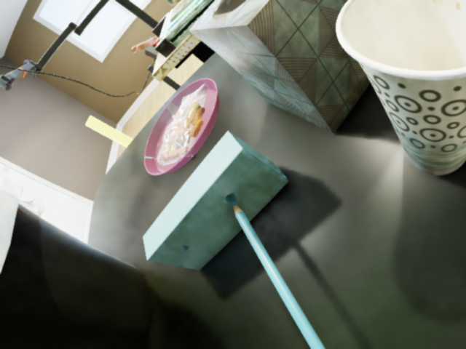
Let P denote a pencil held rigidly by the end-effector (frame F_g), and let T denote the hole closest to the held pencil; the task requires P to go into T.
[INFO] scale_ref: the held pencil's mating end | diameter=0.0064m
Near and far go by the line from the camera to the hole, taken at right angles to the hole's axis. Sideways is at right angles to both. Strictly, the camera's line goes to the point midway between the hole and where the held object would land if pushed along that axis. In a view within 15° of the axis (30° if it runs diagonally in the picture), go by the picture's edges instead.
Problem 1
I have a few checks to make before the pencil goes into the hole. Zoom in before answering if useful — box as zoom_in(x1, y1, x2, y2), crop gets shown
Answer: zoom_in(180, 140, 280, 240)
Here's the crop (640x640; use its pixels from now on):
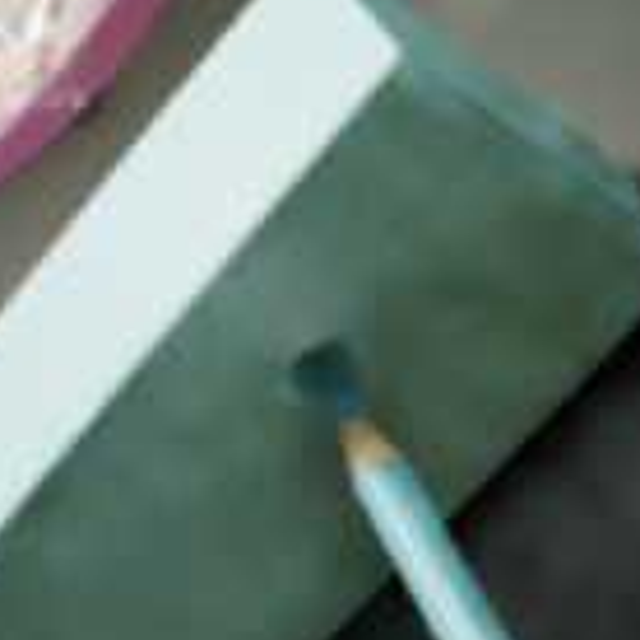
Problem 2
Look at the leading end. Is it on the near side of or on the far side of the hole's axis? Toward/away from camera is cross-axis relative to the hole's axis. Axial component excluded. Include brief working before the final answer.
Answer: Leading end at [337, 399], hole at [323, 374]
Gap along the axis ≈ 2.5 mm
Pushed straight in, it lands at [330, 387]
Its miss has a component of 14.3 px to the far side
Scale that way ≈ 5.13 px/mm
Offset = 14.3 / 5.13 = 2.8 mm
Answer: Far side
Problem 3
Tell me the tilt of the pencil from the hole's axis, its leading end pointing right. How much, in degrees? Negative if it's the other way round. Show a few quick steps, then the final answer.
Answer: Leading end at [337, 399]
30 mm back along its center line: [432, 567]
If it were straight, that would be at [432, 567]
The difference has a component of 0.5 px left
At about 8.54 px/mm, that's 0.5 / 8.54 = 0.1 mm
Its rear end leans asin(0.1 / 30) = 0° that way
Answer: 0
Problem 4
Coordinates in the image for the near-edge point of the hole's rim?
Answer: [309, 348]
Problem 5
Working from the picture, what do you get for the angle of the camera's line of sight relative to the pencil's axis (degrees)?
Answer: 49 degrees
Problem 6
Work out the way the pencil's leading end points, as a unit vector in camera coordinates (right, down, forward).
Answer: [-0.37, -0.58, 0.73]
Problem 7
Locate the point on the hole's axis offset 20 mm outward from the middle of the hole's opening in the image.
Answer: [384, 481]
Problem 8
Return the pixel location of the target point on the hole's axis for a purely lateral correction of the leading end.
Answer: [330, 386]
